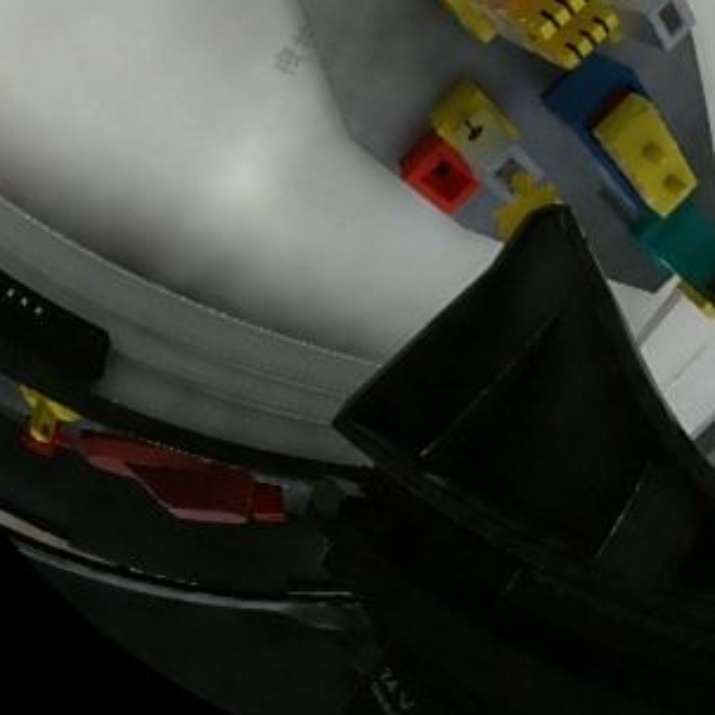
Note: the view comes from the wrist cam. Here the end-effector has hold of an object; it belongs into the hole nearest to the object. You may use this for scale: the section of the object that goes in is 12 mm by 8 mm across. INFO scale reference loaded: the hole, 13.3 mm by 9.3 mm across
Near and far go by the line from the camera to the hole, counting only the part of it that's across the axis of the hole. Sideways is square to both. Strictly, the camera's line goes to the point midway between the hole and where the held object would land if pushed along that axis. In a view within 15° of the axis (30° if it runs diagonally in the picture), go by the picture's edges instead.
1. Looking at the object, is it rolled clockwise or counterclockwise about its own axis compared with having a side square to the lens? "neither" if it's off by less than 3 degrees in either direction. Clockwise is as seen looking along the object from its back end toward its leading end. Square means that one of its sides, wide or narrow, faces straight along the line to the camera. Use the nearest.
Counterclockwise

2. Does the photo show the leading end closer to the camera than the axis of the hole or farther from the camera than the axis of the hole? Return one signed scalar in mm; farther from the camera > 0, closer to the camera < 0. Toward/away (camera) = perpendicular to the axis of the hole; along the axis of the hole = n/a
-5

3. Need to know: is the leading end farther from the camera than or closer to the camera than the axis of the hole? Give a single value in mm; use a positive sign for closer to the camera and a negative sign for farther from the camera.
5

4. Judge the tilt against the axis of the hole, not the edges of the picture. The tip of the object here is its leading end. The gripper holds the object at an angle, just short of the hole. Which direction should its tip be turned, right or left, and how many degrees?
Left, 12 degrees

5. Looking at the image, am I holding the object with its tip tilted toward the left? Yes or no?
No

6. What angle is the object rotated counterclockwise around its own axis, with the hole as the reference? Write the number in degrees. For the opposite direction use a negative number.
-11

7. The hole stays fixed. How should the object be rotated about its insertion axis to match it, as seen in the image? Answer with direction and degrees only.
counterclockwise 11 degrees

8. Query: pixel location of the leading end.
(524, 183)

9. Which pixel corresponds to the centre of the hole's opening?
(512, 176)

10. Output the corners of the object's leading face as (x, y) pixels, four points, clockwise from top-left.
(511, 175), (524, 169), (537, 190), (525, 197)

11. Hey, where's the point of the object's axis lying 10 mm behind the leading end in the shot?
(530, 200)

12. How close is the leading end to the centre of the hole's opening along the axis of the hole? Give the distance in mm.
14 mm

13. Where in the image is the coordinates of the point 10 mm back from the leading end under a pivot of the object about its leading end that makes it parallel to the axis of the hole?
(535, 197)

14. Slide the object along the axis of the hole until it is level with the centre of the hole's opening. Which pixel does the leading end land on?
(510, 166)
